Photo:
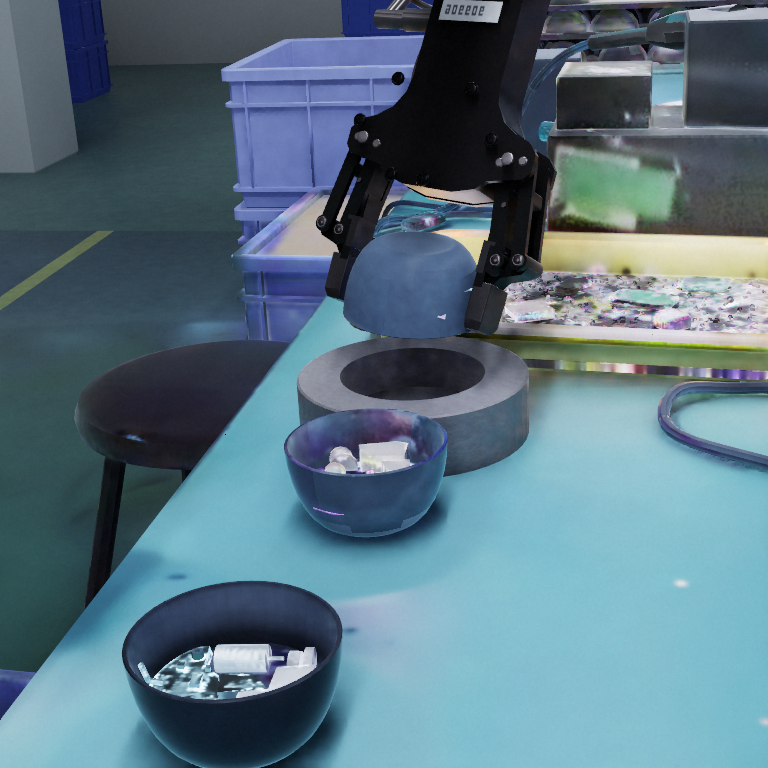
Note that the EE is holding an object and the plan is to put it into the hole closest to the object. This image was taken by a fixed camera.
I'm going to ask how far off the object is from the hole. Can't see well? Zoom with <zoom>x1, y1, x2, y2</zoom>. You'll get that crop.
<zoom>290, 150, 570, 430</zoom>
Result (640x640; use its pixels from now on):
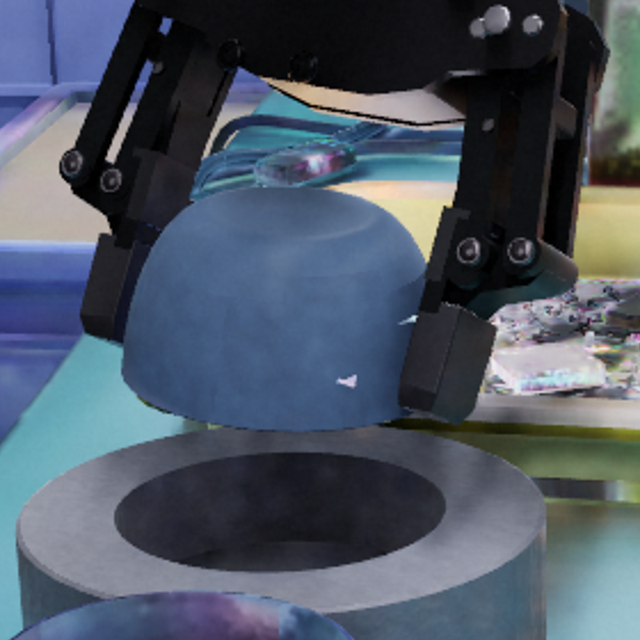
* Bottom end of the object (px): (283, 374)
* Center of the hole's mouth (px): (279, 509)
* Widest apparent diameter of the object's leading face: 325 px
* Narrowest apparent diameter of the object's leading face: 112 px
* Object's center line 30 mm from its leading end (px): (288, 222)
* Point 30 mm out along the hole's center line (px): (273, 360)
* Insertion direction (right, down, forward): [0.05, 0.93, 0.37]
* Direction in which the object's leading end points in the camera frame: [-0.02, 0.92, 0.40]

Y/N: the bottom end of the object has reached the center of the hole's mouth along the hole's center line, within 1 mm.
No
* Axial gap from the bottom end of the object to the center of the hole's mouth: 26.1 mm
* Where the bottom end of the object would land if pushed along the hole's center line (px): (288, 502)
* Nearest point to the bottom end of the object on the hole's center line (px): (274, 380)

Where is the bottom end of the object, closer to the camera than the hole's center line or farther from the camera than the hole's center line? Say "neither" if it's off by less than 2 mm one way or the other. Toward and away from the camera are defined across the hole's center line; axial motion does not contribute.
Farther

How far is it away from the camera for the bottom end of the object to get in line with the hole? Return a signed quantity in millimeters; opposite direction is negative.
-3.5

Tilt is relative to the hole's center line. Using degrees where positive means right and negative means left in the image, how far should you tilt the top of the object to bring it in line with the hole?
-4°

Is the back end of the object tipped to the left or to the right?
right

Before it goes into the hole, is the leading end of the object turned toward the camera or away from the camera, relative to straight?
away

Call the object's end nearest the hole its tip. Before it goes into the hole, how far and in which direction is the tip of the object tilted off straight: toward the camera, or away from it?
2° away from the camera
